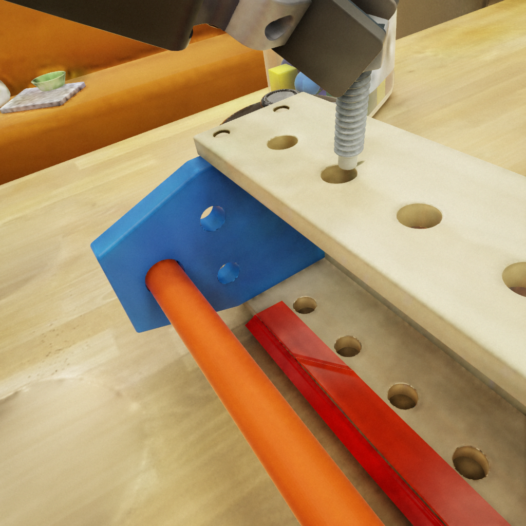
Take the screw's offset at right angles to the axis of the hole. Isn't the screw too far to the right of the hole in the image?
Yes
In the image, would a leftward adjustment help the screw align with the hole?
Yes
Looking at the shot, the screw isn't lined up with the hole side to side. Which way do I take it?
Left
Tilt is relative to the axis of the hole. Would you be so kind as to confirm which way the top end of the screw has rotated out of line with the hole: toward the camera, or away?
Toward
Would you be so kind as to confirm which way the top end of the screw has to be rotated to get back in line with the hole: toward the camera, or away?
Away
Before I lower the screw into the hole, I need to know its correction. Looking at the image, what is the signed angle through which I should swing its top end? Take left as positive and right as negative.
5°
